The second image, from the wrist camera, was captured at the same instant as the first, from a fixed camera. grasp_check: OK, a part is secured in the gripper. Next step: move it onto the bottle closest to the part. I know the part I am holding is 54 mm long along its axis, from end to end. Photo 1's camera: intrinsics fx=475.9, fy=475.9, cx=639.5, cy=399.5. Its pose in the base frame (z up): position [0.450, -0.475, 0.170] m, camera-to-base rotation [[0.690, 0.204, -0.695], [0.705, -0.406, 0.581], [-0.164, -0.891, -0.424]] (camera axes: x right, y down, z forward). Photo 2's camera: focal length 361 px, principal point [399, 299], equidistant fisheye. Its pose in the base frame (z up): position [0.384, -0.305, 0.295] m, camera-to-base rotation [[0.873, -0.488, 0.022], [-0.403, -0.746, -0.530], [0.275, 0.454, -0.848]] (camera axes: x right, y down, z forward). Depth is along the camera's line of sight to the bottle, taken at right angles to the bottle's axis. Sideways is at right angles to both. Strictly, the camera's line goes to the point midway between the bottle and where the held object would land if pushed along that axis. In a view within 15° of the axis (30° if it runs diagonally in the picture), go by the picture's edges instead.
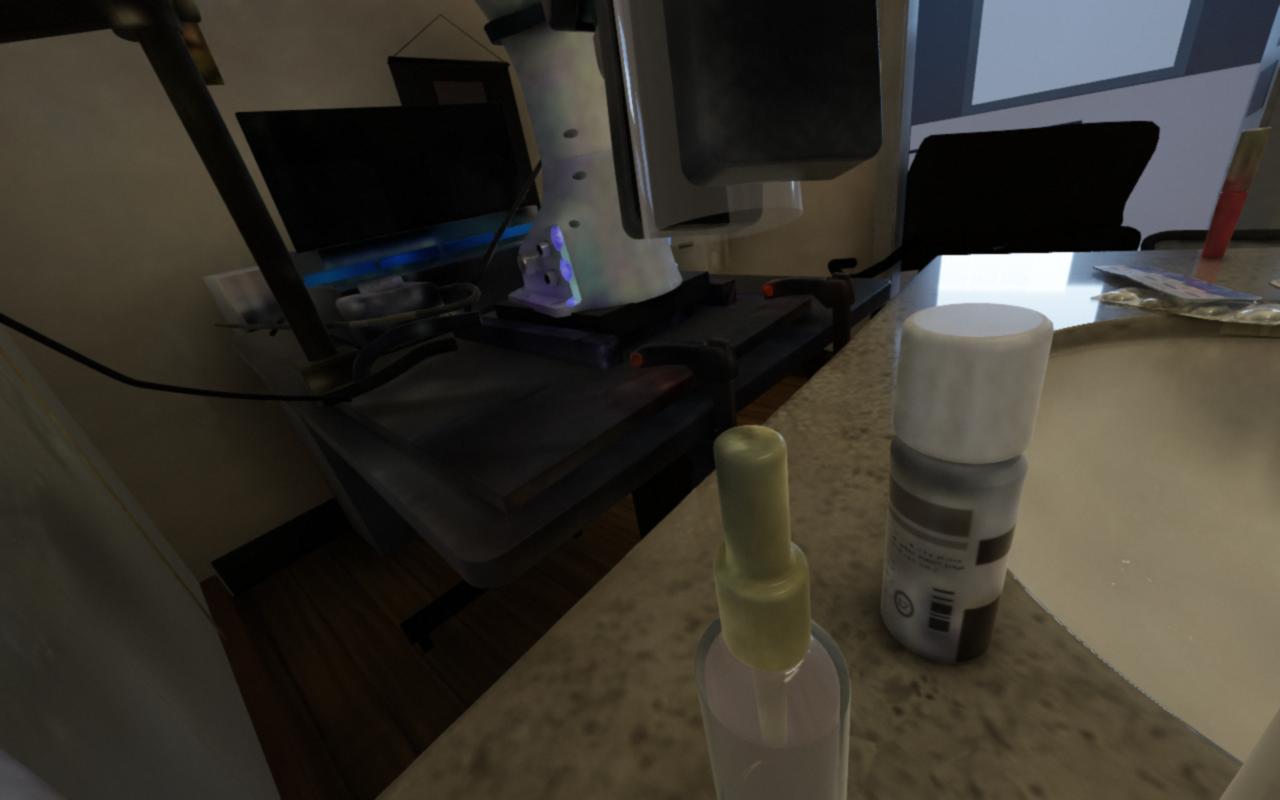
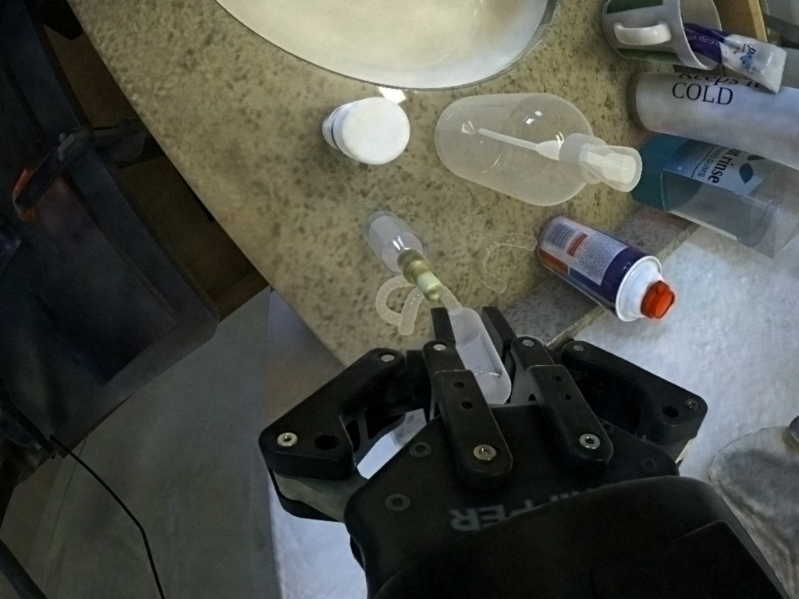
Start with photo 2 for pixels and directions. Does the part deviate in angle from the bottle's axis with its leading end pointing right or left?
Right
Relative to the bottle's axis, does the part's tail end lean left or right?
Left
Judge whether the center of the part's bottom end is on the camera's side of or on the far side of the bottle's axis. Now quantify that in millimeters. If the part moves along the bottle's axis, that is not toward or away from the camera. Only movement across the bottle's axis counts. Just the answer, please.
1.5 mm to the far side
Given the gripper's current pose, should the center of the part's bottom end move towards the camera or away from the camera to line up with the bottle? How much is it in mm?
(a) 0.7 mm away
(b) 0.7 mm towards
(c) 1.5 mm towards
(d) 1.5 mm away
c
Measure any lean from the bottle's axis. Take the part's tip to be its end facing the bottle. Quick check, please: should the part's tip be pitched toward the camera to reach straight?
Yes
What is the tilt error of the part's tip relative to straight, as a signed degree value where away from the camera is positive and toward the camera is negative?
+14°
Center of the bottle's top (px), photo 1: [748, 440]
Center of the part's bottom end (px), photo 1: [721, 229]
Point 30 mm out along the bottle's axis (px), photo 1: [734, 259]
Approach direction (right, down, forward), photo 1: [0.16, 0.89, 0.42]
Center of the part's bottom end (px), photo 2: [460, 326]
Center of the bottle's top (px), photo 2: [435, 292]
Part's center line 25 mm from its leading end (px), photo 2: [470, 352]
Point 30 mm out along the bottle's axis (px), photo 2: [456, 319]
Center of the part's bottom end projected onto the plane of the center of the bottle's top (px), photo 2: [435, 295]
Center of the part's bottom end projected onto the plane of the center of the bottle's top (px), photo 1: [740, 443]
